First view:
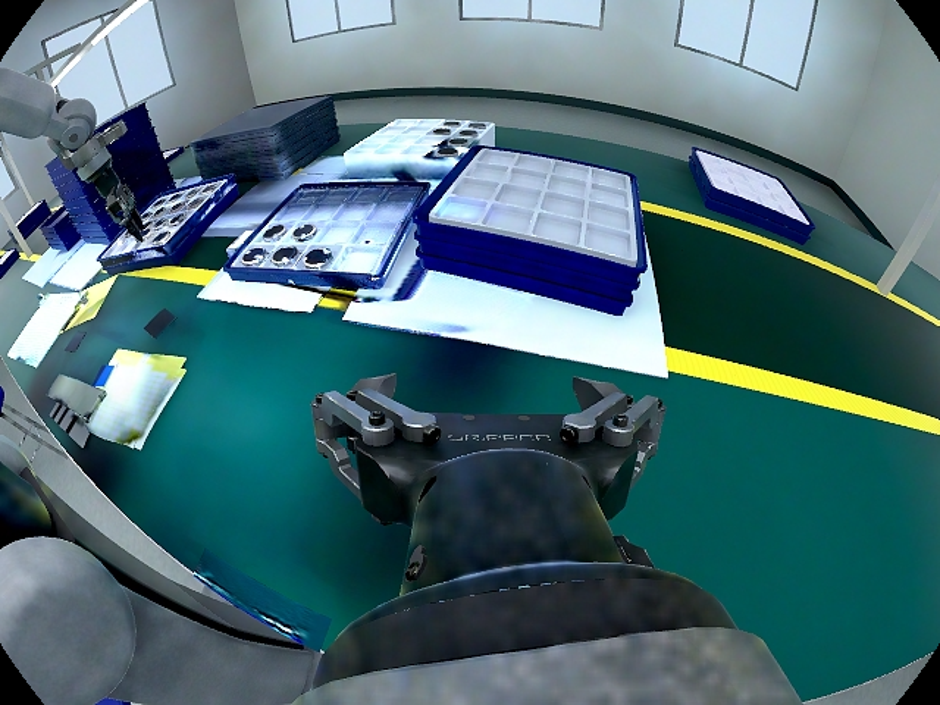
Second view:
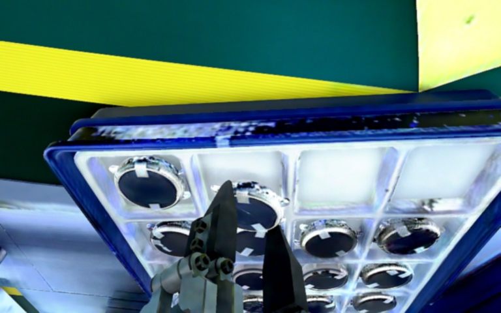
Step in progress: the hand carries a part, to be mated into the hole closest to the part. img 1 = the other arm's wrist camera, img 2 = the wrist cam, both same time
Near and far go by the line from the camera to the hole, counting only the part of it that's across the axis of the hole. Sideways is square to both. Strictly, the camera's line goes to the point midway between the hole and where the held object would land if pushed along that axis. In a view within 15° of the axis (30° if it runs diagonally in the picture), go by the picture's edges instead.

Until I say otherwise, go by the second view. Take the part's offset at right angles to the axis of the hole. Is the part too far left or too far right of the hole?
right
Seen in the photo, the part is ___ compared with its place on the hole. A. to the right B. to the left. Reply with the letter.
A
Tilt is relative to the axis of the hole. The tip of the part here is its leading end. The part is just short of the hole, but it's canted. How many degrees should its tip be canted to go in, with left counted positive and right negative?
+8.2°
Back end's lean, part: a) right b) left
b
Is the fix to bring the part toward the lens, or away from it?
Toward the lens, 8 mm.
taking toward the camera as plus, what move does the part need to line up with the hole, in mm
+8 mm
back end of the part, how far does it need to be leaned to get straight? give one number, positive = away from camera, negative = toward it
-4.4°
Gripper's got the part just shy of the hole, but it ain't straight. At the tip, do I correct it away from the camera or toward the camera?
Away
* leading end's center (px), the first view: (144, 237)
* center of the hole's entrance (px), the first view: (144, 241)
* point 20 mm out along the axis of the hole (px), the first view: (140, 233)
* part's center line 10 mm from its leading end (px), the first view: (143, 234)
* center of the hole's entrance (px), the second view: (241, 186)
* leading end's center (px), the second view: (250, 199)
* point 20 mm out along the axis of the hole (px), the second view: (238, 211)
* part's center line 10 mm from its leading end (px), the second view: (247, 211)
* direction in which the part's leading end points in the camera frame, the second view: [0.19, -0.69, 0.69]
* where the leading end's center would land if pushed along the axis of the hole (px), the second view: (250, 195)
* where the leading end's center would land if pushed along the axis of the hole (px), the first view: (145, 238)
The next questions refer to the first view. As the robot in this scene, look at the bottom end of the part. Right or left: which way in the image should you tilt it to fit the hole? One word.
right
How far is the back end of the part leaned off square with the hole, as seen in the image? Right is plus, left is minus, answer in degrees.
7.7°
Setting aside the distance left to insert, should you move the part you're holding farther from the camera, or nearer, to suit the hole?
Nearer
